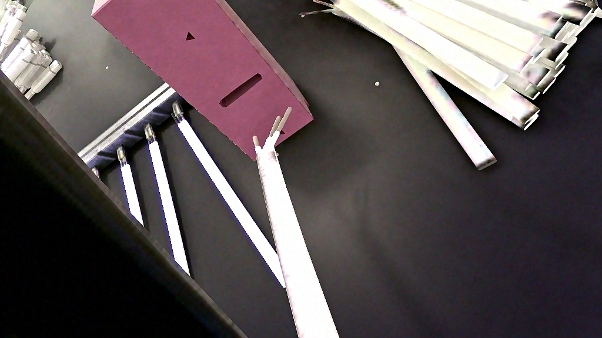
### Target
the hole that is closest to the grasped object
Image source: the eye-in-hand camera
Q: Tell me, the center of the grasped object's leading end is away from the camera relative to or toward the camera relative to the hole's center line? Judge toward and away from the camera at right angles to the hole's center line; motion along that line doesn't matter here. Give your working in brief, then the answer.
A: Leading end at (272, 123), hole at (241, 90)
Gap along the axis ≈ 24.7 mm
Pushed straight in, it lands at (261, 96)
Its miss has a component of 12.0 px away from the camera
Scale that way ≈ 1.72 px/mm
Offset = 12.0 / 1.72 = 7.0 mm
Final answer: away
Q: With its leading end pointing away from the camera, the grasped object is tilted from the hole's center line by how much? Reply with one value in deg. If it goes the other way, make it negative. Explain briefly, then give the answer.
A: If it were straight, the grasped object would be seen about 37° from end-on
It's seen about 22° from end-on
Its rear end leans 37 - 22 = 15° toward the camera, so its leading end points away from the camera
Final answer: 15
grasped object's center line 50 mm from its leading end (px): (292, 172)
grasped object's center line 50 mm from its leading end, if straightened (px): (300, 197)
